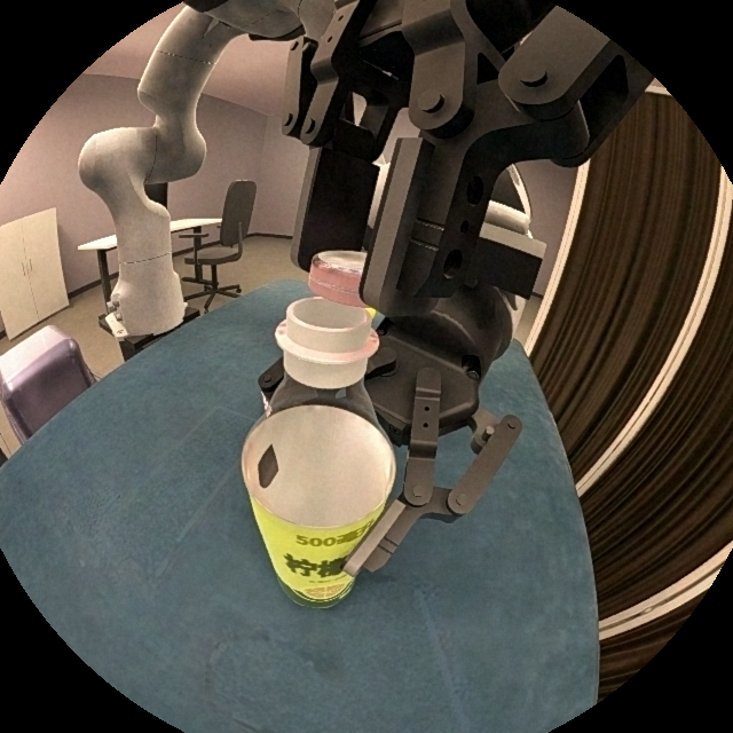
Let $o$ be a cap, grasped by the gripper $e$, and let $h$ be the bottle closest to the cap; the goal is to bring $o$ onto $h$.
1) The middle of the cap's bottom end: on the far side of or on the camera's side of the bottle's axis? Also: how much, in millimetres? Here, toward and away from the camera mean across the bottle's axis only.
0.8 mm to the far side

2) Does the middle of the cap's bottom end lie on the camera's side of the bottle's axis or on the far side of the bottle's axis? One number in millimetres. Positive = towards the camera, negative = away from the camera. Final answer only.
-0.8
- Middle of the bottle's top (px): [329, 311]
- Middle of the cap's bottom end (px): [358, 289]
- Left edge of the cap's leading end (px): [308, 283]
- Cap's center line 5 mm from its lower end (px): [361, 272]
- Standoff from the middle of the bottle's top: 7.4 mm
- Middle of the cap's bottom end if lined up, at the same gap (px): [332, 286]
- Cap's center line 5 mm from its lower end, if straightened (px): [361, 272]
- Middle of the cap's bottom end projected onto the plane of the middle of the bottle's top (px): [355, 313]
